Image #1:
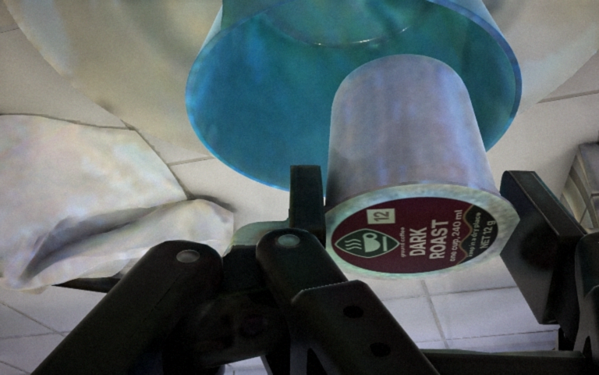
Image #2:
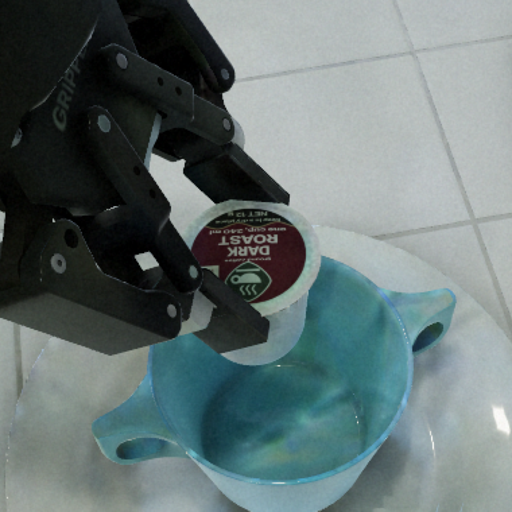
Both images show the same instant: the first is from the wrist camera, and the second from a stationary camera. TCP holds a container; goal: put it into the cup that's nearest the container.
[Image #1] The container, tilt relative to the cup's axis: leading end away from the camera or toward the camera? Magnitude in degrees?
Away, 0.6°

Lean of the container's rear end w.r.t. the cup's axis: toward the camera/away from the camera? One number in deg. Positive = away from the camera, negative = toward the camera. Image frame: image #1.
-0.6

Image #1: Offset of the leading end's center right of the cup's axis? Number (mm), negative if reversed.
13.9

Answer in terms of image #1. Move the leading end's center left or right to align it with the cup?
Left

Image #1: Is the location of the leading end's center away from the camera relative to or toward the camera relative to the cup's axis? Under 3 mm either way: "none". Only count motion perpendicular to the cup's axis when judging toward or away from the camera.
Toward

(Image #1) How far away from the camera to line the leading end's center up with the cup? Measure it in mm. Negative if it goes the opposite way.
9.1
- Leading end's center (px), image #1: [398, 94]
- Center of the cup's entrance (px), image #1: [350, 115]
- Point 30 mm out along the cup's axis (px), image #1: [354, 202]
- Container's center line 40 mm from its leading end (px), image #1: [410, 218]
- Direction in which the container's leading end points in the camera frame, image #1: [0.00, -0.85, 0.53]
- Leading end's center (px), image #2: [254, 325]
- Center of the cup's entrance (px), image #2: [279, 359]
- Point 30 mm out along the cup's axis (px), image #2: [277, 315]
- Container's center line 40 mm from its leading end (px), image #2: [248, 264]
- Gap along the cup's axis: 0.8 mm
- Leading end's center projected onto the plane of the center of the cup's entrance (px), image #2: [254, 327]
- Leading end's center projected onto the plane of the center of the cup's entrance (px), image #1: [397, 92]

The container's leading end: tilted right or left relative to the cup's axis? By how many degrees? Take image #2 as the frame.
Right, 0.5°

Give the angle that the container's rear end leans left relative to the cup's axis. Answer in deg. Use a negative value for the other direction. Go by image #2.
0.5
